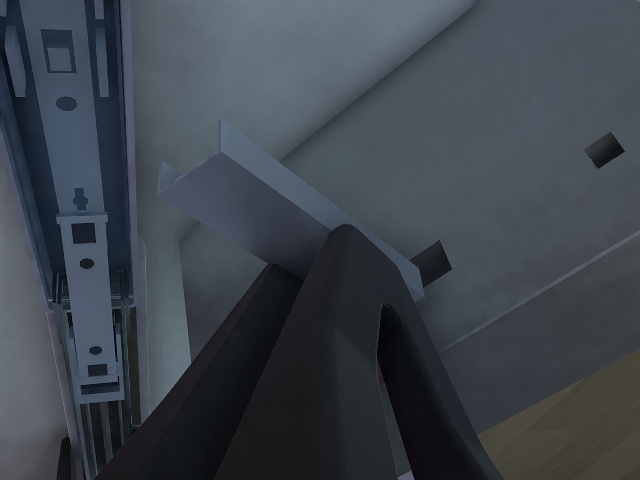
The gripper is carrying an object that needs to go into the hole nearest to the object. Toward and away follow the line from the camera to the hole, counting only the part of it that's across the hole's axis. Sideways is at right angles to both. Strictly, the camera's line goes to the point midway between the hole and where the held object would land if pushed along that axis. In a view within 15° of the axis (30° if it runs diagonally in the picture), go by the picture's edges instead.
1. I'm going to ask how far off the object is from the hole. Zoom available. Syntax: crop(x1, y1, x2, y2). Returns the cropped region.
crop(140, 110, 470, 440)
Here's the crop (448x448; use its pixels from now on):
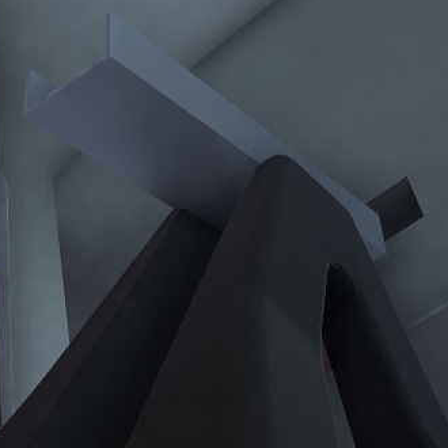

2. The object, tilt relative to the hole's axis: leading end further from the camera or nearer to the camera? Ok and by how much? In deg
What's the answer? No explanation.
Nearer, 1°

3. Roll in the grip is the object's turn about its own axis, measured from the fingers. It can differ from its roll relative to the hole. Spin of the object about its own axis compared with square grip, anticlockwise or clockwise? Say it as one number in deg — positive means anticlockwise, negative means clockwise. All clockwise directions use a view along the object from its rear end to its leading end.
1

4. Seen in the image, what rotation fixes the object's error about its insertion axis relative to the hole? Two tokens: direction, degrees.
anticlockwise 8

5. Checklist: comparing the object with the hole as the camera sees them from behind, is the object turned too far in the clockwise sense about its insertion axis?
Yes

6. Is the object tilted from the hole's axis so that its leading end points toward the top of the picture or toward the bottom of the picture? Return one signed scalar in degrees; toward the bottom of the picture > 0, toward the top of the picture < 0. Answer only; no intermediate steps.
1
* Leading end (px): (343, 253)
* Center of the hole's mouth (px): (375, 222)
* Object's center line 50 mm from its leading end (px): (73, 69)
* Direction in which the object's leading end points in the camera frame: [0.63, 0.44, 0.64]
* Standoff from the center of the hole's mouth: 4 mm
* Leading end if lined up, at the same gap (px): (358, 210)
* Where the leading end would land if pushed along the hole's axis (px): (360, 264)
